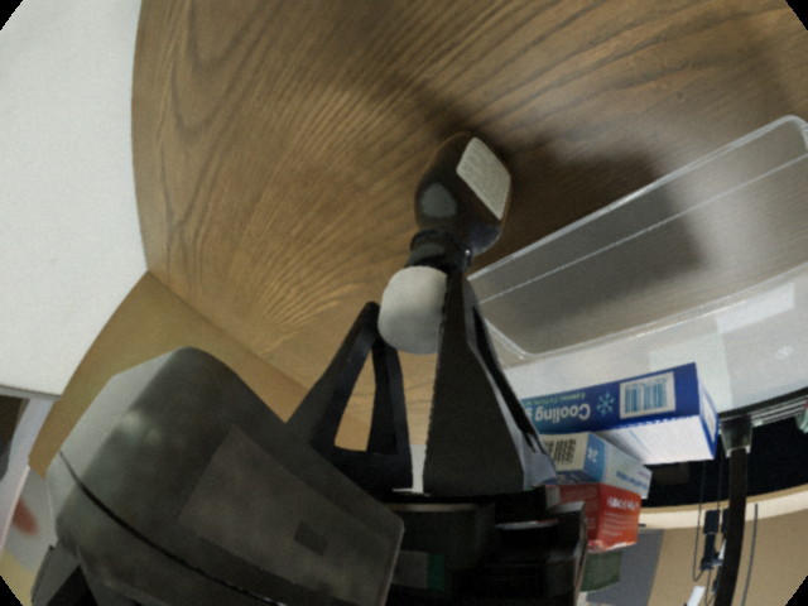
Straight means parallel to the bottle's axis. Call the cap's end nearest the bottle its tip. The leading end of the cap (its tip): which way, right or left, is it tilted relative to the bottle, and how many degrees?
Left, 10.1°

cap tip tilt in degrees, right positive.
-10.1

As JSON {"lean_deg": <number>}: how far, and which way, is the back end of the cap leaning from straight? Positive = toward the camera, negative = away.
{"lean_deg": 10.3}

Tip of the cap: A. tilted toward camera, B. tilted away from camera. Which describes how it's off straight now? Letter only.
B
